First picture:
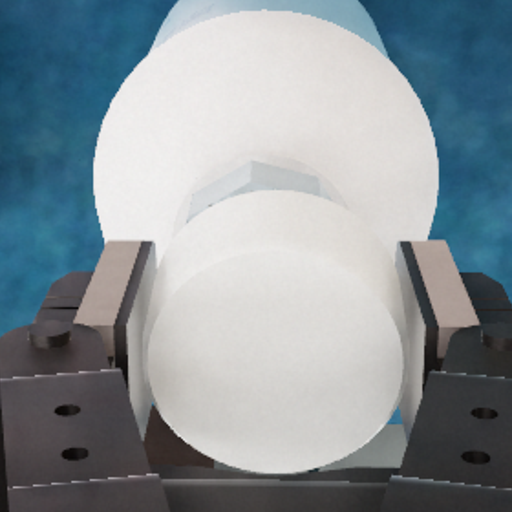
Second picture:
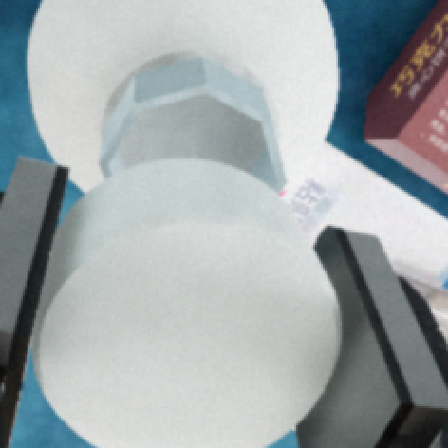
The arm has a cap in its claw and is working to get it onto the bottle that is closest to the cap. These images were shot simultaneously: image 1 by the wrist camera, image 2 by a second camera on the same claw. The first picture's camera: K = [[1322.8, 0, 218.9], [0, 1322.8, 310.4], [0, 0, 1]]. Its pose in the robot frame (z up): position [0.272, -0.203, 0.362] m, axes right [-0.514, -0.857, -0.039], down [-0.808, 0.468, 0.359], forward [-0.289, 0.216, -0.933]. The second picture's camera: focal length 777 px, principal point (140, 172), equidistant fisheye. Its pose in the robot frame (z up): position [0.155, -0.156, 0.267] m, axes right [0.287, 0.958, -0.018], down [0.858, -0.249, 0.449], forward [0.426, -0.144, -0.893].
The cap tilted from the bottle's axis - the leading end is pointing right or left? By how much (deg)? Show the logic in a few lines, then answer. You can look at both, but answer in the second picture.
Leading end at (178, 286)
10 mm back along its center line: (184, 325)
If it were straight, that would be at (180, 332)
The difference has a component of 4.4 px right
At about 8.22 px/mm, that's 4.4 / 8.22 = 0.5 mm
Its rear end leans asin(0.5 / 10) = 3° that way, so its leading end points left
Answer: Left, 3°
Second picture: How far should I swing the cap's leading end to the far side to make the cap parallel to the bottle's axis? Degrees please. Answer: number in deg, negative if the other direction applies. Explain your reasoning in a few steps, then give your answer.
If it were straight, the cap would be seen about 35° from end-on
It's seen about 29° from end-on
Its rear end leans 35 - 29 = 6° to the near side, so its leading end points to the far side
Answer: -6
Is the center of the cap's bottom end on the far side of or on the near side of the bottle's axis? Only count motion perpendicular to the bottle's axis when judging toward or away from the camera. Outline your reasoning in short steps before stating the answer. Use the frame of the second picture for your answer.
The second picture: leading end at (178, 286), bottle at (193, 173)
The first picture: leading end at (276, 305), bottle at (263, 270)
Let g be the gap along the axis, d the offset away from the second picture's camera, and s the offset to the right in the second picture
s ≈ -3.2 mm
In the second picture it looks 14.7 mm out along the axis: 0.45 g + 0.89 d + 0.03 s = 14.7
In the first picture it looks 5.0 mm out along the axis: 0.33 g - 0.89 d + 0.32 s = 5.0
Solving: g = 26.7 mm, d = 3.1 mm
Answer: Far side
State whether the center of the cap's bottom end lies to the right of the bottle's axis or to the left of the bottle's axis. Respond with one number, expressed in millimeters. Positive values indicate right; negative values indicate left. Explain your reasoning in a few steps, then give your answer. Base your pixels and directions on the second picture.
Leading end at (178, 286), bottle at (193, 173)
Gap along the axis ≈ 26.5 mm
Pushed straight on, it lands at (174, 191)
Its miss has a component of 20.0 px left
Scale that way ≈ 6.2 px/mm
Offset = 20.0 / 6.2 = 3.2 mm
Answer: -3.2
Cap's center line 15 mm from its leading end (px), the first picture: (274, 356)
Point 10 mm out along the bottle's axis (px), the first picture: (263, 291)
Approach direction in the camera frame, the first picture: [0.04, -0.36, 0.93]
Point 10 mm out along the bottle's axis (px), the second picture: (196, 203)
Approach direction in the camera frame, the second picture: [0.02, -0.45, 0.89]
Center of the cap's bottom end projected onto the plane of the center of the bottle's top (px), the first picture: (276, 248)
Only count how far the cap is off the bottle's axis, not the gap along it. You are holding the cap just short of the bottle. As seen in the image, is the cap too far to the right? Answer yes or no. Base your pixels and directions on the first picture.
Yes
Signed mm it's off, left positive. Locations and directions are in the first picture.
-2.0 mm
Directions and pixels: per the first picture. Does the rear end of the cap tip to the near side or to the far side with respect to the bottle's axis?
Far side
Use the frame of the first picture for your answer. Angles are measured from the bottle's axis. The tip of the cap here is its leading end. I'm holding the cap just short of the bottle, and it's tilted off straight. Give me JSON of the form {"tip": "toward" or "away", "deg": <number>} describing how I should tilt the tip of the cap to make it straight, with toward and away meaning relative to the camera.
{"tip": "away", "deg": 6}
